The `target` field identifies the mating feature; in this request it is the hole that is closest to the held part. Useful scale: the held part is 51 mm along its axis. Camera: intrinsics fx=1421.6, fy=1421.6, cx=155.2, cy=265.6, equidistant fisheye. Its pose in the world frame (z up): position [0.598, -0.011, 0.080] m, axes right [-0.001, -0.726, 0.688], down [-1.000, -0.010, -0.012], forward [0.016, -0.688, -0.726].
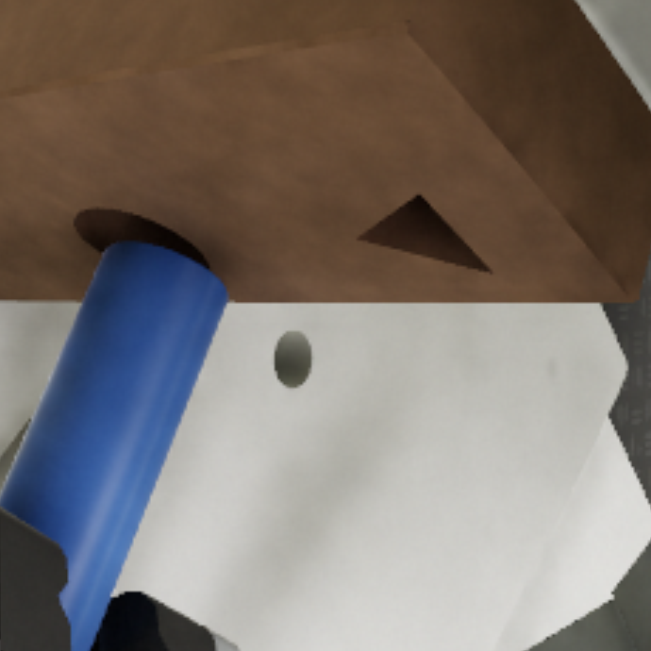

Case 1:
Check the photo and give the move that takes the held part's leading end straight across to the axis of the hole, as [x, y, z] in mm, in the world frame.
[1.1, 1.9, -3.2]

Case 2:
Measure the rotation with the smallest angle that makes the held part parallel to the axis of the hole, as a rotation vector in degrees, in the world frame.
[0, -1, 0]

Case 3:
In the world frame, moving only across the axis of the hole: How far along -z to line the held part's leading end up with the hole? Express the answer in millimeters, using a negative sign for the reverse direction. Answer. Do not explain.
3.2

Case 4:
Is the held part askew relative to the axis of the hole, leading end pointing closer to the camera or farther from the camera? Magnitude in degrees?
1 degree farther
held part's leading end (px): (167, 271)
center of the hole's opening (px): (141, 246)
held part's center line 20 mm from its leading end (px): (99, 436)
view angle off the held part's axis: 68 degrees
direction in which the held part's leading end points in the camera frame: [0.36, -0.86, 0.37]
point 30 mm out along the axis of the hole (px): (34, 495)
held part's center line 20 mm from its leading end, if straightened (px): (98, 436)
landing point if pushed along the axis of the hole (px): (173, 256)
